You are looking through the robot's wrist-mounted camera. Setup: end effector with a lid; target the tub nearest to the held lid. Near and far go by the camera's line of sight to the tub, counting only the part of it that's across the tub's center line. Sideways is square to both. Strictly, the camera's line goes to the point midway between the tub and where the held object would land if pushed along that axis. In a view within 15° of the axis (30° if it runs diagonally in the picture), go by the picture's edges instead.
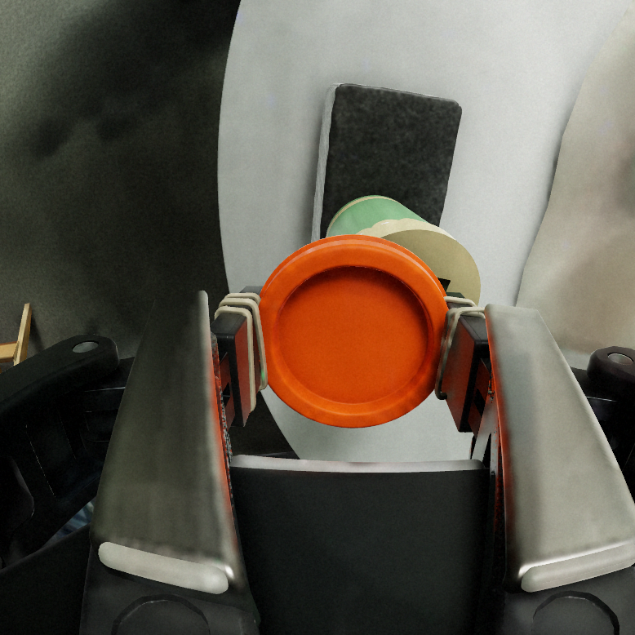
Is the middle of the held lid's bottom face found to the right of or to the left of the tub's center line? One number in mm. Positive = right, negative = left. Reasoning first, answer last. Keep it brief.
Leading end at (352, 334), tub at (408, 304)
Gap along the axis ≈ 12.2 mm
Pushed straight on, it lands at (345, 309)
Its miss has a component of 59.8 px left
Scale that way ≈ 3.5 px/mm
Offset = 59.8 / 3.5 = 17.1 mm
Answer: -17.1
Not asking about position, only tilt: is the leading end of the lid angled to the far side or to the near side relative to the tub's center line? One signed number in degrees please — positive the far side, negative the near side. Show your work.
If it were straight, the lid would be seen about 37° from end-on
It's seen about 22° from end-on
Its rear end leans 37 - 22 = 15° to the near side, so its leading end points to the far side
Answer: 15
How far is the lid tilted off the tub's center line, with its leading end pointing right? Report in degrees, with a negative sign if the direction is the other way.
4
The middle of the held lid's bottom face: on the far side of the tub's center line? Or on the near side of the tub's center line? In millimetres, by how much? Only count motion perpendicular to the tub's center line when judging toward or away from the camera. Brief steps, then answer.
Leading end at (352, 334), tub at (408, 304)
Gap along the axis ≈ 12.2 mm
Pushed straight on, it lands at (345, 309)
Its miss has a component of 19.4 px to the near side
Scale that way ≈ 2.9 px/mm
Offset = 19.4 / 2.9 = 6.7 mm
Answer: near side, 6.7 mm
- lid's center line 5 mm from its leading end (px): (352, 342)
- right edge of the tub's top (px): (480, 275)
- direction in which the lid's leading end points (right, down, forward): [0.01, -0.36, 0.93]
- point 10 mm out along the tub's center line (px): (418, 323)
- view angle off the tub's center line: 36°
